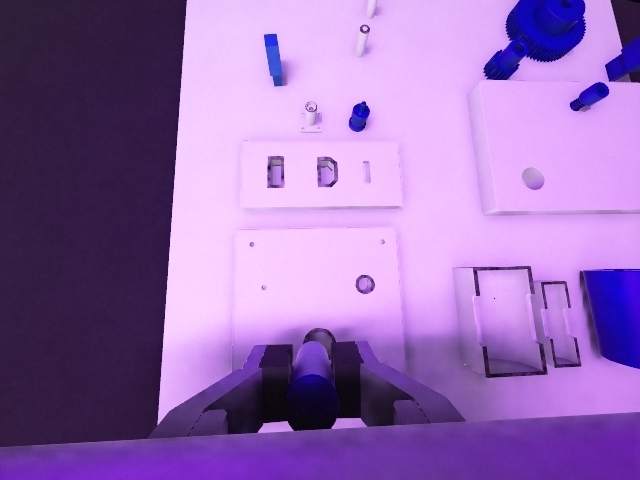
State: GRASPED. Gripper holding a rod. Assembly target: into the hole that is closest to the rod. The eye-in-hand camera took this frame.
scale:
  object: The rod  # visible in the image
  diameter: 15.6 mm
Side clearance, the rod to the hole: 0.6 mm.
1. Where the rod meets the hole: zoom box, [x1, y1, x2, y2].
[210, 260, 430, 480]
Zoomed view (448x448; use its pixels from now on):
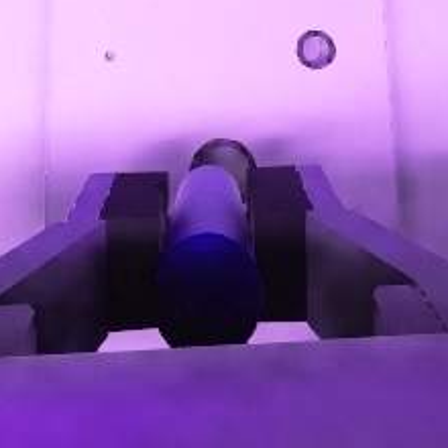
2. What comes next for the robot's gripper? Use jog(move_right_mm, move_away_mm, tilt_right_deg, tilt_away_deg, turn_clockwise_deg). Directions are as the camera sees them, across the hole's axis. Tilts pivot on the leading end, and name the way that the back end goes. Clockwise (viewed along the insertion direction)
jog(4.7, 4.9, 0, 7, 0)
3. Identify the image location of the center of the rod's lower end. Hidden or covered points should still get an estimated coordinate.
(208,198)
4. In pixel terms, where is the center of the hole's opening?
(223,174)
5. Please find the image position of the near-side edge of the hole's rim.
(221,146)
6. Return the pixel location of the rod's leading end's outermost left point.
(177,201)
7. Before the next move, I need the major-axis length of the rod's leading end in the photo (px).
69 px
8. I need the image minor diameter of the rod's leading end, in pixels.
62 px
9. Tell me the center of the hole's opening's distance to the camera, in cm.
15.1 cm
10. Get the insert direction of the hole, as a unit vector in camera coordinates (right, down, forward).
[-0.05, 0.13, 0.99]
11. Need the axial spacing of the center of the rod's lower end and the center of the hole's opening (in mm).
28.9 mm
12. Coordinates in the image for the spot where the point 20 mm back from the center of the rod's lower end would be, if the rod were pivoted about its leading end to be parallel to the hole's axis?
(209,240)
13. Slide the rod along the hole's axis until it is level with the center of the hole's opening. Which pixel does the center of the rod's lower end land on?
(207,160)
